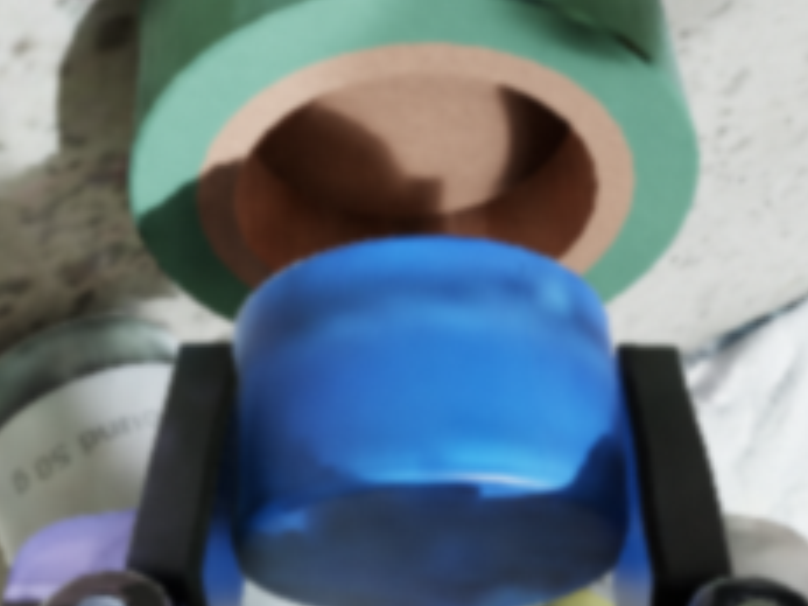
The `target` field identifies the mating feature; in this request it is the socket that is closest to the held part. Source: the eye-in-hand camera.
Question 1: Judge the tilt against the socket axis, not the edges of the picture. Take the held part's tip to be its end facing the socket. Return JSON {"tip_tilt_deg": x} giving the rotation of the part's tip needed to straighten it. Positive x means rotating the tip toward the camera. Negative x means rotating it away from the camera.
{"tip_tilt_deg": -6}
